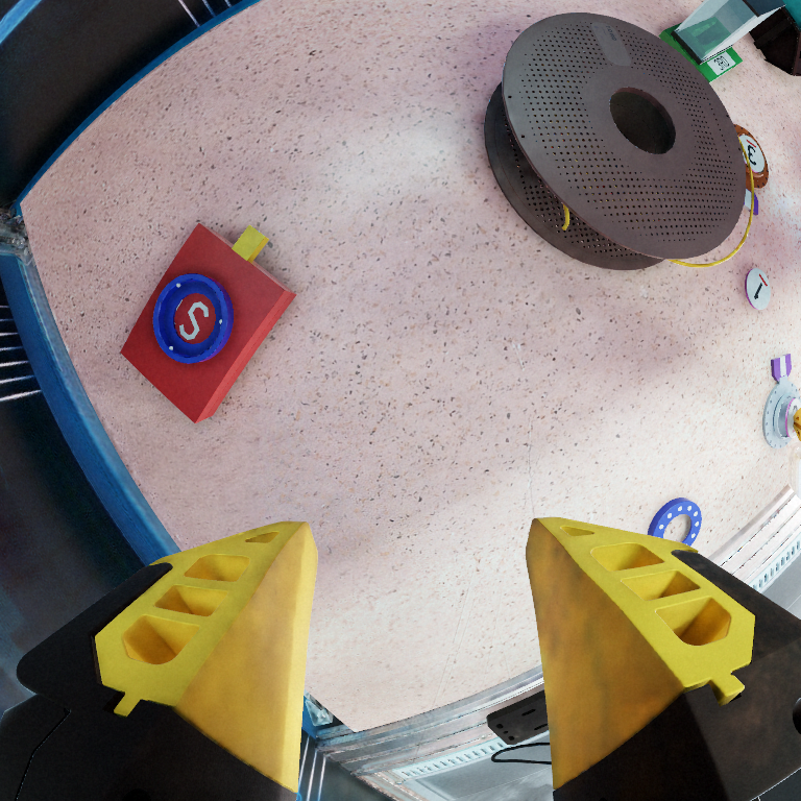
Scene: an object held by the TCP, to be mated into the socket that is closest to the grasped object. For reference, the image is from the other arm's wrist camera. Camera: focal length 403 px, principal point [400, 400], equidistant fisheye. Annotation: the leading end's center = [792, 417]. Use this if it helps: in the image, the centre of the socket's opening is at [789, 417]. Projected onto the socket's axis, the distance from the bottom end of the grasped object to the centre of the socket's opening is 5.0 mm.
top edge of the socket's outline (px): [793, 396]

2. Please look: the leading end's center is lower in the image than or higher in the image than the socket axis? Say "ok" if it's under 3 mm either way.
ok
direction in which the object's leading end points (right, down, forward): [-0.16, -0.08, 0.98]
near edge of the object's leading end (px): [785, 415]

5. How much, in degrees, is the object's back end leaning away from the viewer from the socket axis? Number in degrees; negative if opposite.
9

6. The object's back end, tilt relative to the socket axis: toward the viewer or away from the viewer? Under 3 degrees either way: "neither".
away
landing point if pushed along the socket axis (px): [789, 417]
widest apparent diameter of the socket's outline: 41 px
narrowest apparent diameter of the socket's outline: 20 px
